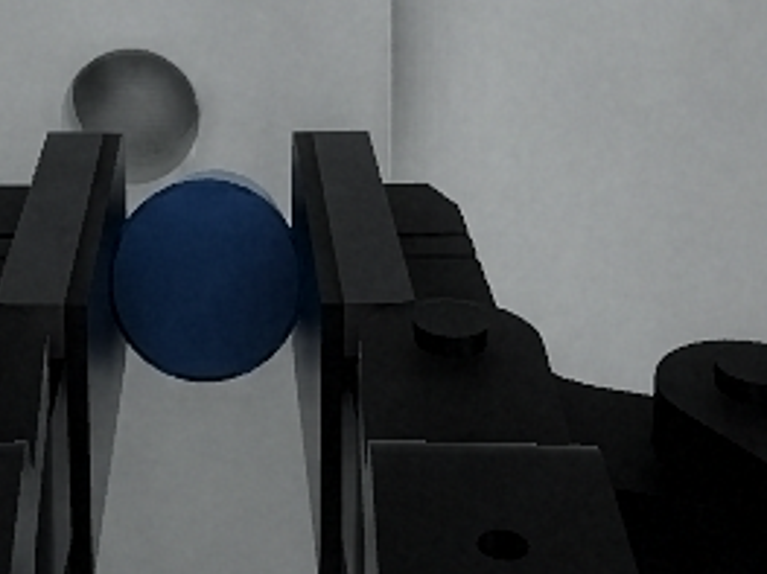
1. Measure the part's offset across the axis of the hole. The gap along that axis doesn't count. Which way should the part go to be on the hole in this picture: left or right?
left

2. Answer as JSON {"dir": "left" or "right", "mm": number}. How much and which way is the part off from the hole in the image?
{"dir": "right", "mm": 11}

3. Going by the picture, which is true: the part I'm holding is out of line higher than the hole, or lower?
lower

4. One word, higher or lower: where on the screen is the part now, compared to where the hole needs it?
lower

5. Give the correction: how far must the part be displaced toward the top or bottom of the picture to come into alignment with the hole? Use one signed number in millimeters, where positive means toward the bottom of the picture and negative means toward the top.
-9 mm

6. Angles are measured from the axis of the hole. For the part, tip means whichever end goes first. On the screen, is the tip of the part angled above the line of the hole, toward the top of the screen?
No

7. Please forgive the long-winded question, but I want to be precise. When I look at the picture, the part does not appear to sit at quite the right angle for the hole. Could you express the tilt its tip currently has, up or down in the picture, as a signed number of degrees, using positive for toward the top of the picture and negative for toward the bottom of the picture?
-13°
